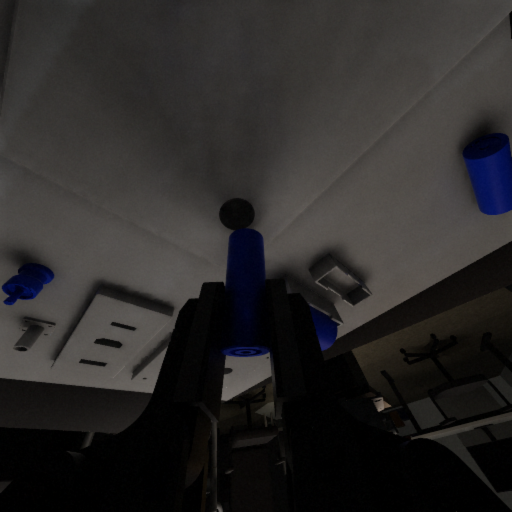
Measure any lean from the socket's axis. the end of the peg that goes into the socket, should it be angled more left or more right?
left
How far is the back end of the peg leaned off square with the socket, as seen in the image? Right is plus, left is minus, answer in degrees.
-8°
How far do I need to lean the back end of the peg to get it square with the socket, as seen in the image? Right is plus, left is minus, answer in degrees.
8°
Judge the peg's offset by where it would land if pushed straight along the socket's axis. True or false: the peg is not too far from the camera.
False
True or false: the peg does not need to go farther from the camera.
True
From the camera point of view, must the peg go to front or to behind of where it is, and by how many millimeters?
To front, 8.5 mm
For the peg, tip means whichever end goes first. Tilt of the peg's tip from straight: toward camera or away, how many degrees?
Toward, 13°
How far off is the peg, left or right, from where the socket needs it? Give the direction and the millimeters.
2.4 mm right
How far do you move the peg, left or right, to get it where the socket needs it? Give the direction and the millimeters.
2.4 mm left
